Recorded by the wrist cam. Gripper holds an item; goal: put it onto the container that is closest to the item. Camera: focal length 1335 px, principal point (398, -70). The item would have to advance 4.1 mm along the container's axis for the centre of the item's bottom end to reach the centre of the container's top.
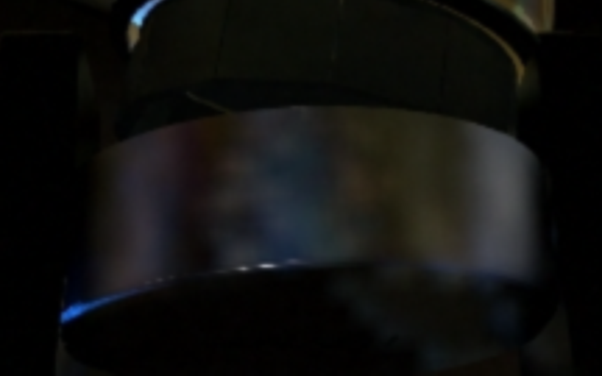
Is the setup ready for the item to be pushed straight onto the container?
No. Swing the item's back end 10 degrees left, pivoting on its leading end. Shift the item 1.9 mm to the far side. Then push it straight on.
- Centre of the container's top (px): (313, 162)
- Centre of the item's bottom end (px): (306, 196)
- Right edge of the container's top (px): (511, 190)
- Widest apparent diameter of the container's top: 400 px
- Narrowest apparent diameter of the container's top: 142 px
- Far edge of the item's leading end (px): (296, 264)
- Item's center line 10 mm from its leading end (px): (310, 307)
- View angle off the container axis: 70 degrees
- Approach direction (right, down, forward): [0.11, -0.86, 0.51]
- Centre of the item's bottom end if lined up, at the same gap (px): (307, 204)
